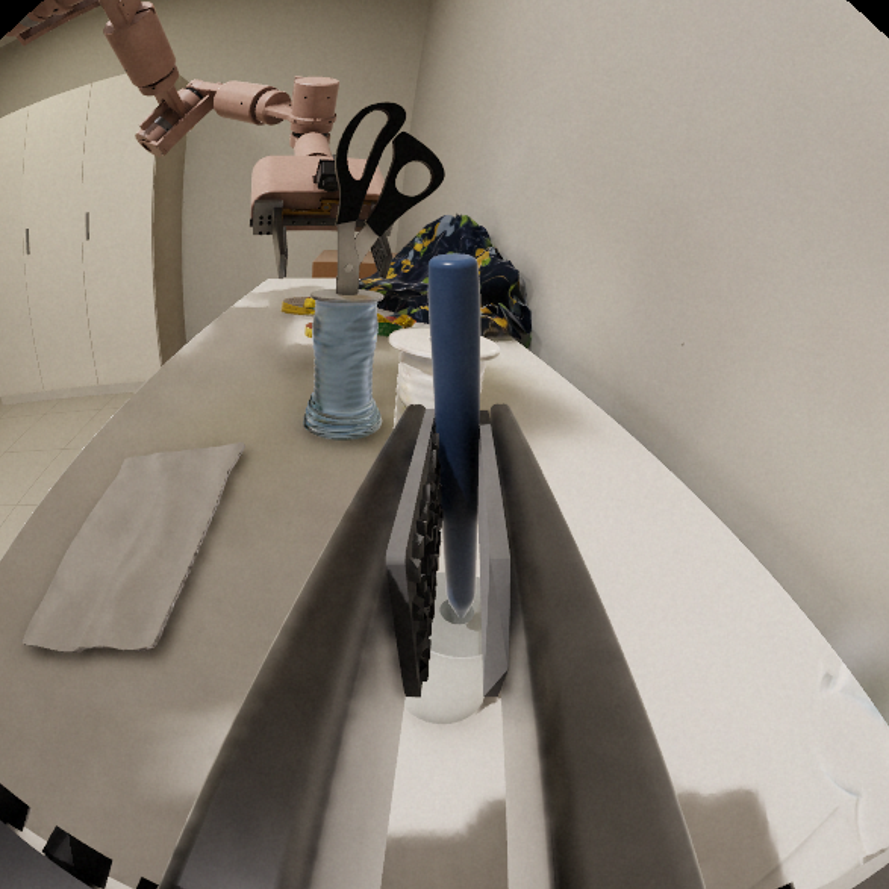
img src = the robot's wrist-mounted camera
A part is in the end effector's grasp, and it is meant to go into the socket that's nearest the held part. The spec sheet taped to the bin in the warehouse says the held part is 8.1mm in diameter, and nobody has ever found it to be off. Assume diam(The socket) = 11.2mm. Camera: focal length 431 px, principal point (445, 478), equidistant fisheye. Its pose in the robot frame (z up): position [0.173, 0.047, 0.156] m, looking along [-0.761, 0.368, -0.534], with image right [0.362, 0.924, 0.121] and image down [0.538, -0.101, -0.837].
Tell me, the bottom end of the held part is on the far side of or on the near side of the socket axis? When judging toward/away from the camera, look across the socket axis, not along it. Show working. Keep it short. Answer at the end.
Bottom at (461, 617), socket at (457, 611)
Gap along the axis ≈ 7.3 mm
Pushed straight in, it lands at (457, 631)
Its miss has a component of 19.9 px to the near side
Scale that way ≈ 2.39 px/mm
Offset = 19.9 / 2.39 = 8.3 mm
=> near side
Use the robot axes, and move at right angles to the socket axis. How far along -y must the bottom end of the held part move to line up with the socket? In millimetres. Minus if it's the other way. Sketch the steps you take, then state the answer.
Move right ≈ -1.7 mm, along [0.54, 0.84, 0.00]
Move to the far side ≈ 8.3 mm, along [-0.84, 0.54, 0.00]
y: -1.7 × 0.84 + 8.3 × 0.54 = 3.1 mm
=> -3.1
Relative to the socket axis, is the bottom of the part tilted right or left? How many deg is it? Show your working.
Bottom at (461, 617)
50 mm back along its center line: (459, 496)
If it were straight, that would be at (492, 477)
The difference has a component of 28.3 px left
At about 4.54 px/mm, that's 28.3 / 4.54 = 6.2 mm
Its upper end leans asin(6.2 / 50) = 7° that way, so its bottom points right
=> right, 7°
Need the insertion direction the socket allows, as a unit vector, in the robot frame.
[0.00, 0.00, -1.00]
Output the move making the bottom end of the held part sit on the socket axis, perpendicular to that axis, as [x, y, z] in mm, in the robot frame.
[-7.9, 3.0, 0.0]
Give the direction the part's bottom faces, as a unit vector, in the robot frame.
[-0.08, 0.20, -0.98]
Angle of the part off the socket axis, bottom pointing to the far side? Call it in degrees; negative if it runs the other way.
10
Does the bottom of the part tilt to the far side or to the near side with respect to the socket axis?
far side
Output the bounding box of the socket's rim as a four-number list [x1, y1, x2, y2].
[439, 598, 474, 624]
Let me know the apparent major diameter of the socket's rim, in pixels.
35 px
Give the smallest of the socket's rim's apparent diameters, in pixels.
26 px
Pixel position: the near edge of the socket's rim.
(453, 624)
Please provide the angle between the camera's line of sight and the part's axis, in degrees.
30°
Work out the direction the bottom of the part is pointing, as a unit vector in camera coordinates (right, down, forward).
[0.04, 0.75, 0.66]
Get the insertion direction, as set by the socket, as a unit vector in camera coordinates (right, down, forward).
[-0.12, 0.84, 0.53]
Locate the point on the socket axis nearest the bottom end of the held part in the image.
(460, 596)
